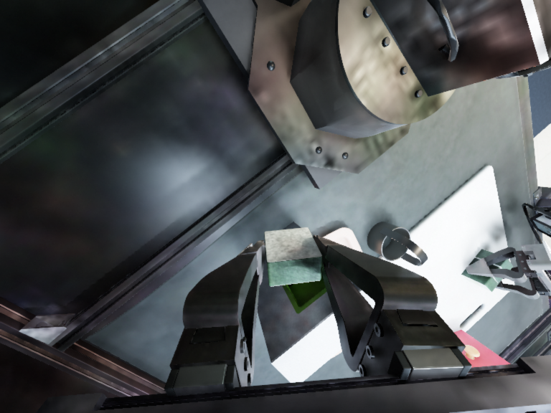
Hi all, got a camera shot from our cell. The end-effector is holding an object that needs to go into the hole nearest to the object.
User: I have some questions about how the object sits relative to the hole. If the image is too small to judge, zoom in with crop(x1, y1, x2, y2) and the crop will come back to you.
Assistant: crop(200, 223, 390, 413)
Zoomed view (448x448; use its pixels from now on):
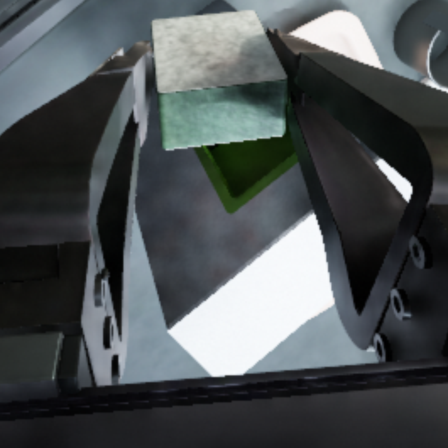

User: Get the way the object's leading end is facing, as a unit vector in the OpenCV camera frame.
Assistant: [0.06, 0.91, 0.41]

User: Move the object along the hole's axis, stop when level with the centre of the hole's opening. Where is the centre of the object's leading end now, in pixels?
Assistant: (253, 157)

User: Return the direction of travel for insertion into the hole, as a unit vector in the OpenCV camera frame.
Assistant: [0.50, 0.79, 0.35]

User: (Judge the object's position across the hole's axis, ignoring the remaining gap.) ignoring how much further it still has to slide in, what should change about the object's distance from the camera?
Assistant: make it farther

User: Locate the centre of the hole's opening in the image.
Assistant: (252, 131)

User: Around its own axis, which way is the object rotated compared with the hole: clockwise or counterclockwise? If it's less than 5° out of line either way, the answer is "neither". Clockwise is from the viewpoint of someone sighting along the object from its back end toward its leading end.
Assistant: clockwise

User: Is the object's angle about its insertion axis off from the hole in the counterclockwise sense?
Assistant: No.

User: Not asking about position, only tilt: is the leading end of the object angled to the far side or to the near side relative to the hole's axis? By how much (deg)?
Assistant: 9° to the far side

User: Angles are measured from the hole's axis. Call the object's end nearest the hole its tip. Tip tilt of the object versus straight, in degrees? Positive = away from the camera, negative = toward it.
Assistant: +9°

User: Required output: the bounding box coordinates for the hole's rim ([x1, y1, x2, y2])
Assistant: [194, 76, 322, 200]

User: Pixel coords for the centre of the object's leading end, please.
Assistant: (213, 100)

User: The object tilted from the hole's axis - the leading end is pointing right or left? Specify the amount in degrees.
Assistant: 25° left

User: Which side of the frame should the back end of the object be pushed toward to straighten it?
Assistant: Left

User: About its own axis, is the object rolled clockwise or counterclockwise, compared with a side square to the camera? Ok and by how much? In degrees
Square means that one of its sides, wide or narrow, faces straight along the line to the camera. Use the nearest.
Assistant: 9° counterclockwise

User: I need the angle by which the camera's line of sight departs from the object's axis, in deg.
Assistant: 48
